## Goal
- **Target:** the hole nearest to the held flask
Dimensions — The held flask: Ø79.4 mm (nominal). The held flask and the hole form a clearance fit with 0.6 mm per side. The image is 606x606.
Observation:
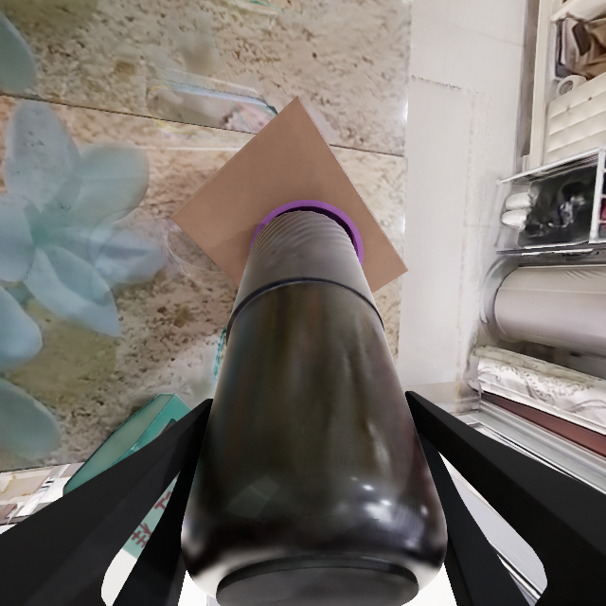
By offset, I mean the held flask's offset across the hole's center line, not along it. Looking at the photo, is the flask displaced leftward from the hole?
Yes
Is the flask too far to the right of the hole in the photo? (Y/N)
N
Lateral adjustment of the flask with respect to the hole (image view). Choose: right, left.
Right
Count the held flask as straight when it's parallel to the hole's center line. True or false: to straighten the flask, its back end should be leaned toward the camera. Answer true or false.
true
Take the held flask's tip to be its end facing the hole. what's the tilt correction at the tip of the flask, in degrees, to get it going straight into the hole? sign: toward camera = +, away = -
-4.1°
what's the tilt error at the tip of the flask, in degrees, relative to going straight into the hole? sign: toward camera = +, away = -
+4.1°
